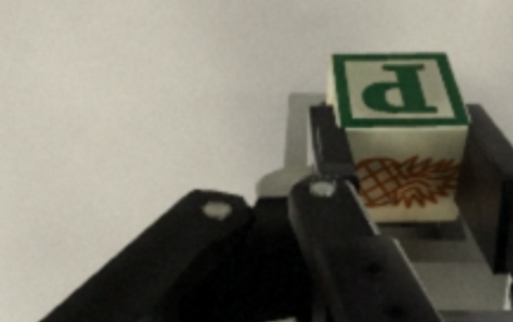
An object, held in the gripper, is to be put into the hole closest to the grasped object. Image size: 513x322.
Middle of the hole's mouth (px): [388, 202]
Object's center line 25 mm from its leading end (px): [395, 102]
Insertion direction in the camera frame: [0.00, 0.94, 0.35]
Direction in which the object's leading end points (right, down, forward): [0.00, 0.81, 0.58]
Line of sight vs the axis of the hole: 59.8 deg
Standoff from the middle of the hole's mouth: 5.3 mm
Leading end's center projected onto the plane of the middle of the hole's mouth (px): [385, 198]
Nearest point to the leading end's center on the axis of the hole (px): [389, 183]
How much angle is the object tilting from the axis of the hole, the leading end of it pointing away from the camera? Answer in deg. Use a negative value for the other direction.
+14.7
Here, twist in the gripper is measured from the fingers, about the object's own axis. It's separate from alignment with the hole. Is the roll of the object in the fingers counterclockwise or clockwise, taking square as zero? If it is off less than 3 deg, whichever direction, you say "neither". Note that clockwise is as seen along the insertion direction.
neither
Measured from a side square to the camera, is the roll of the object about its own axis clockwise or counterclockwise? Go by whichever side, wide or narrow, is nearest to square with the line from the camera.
Counterclockwise
